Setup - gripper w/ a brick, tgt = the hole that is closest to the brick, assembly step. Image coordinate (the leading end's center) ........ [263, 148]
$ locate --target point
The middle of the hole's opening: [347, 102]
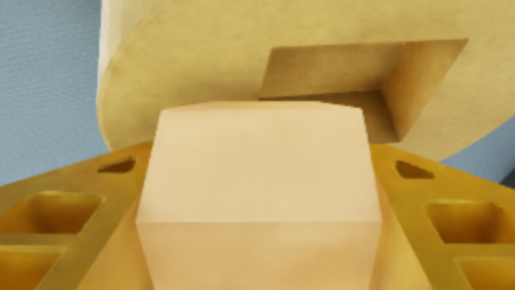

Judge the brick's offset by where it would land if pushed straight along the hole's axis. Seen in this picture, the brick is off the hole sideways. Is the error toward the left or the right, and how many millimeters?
Toward the left, 17.7 mm
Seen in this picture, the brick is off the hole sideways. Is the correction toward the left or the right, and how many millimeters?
Toward the right, 17.7 mm
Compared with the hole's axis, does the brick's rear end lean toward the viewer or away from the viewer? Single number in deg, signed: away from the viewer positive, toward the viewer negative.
-13
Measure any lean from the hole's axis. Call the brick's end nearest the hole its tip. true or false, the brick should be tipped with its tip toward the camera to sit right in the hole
true
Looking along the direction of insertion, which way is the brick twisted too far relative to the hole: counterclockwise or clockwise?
counterclockwise
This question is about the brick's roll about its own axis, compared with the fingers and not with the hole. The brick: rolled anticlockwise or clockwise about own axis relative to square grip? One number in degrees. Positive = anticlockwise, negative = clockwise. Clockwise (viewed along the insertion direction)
0
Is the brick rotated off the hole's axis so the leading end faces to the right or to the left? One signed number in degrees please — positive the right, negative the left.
+8
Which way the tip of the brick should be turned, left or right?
It should be turned to the left.
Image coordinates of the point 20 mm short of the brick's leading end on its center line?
[261, 255]
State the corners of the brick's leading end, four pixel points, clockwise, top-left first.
[182, 97], [342, 96], [333, 191], [196, 192]
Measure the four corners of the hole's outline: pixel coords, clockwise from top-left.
[271, 47], [470, 38], [401, 142], [243, 157]
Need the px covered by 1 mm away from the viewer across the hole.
2.6
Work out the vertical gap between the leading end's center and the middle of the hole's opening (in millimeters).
5.8 mm
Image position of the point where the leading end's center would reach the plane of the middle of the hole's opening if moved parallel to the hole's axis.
[258, 120]
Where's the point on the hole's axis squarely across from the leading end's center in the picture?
[356, 129]
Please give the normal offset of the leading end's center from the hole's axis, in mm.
17.9 mm
